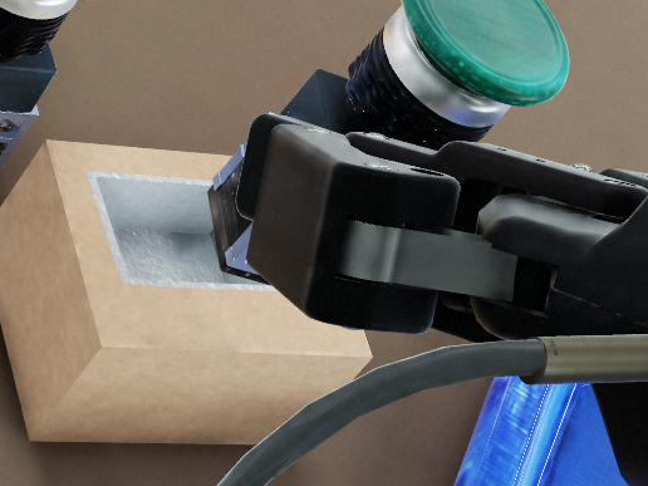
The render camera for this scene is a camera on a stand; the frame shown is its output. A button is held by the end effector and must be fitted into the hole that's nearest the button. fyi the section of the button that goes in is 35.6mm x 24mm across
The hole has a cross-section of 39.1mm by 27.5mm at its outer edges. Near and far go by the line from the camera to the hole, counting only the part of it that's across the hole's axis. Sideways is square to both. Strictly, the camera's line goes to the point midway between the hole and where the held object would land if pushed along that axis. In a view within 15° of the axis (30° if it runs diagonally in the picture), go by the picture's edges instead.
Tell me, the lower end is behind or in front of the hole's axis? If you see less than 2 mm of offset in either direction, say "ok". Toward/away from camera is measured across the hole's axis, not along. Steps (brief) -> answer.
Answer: Lower end at [281, 252], hole at [187, 232]
Gap along the axis ≈ 31.7 mm
Pushed straight in, it lands at [214, 334]
Its miss has a component of 63.7 px toward the viewer
Scale that way ≈ 3.18 px/mm
Offset = 63.7 / 3.18 = 20.0 mm
So: In front

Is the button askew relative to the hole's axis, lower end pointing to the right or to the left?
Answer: Left

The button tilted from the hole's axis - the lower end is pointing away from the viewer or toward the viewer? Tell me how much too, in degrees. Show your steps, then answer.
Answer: If it were straight, the button would be seen about 47° from end-on
It's seen about 52° from end-on
Its rear end leans 52 - 47 = 5° away from the viewer, so its lower end points toward the viewer
So: Toward, 5°

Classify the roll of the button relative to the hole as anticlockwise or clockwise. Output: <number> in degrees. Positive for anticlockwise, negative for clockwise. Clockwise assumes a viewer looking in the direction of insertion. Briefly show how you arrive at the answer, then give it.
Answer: Across its lower end, its midline runs from [210, 230] to [350, 273]
Matched to the hole, that would run from [213, 243] to [347, 261]
So it's rolled about 11° clockwise
So: -11

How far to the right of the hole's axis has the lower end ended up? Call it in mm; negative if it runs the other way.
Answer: 18.9

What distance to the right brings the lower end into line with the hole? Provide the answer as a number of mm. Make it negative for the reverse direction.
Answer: -18.9

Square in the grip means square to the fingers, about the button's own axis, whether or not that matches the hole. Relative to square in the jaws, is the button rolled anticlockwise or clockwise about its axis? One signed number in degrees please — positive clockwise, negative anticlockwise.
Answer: 12

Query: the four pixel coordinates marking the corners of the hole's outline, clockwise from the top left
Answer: [96, 176], [246, 188], [276, 287], [124, 278]

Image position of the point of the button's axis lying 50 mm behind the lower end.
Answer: [411, 105]

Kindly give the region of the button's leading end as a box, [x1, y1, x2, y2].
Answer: [205, 190, 357, 314]

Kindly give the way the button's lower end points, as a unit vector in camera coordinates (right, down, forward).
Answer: [-0.55, 0.60, 0.58]

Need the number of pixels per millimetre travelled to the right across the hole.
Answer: 4.5

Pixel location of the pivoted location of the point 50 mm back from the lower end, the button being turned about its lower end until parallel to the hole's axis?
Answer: [397, 109]
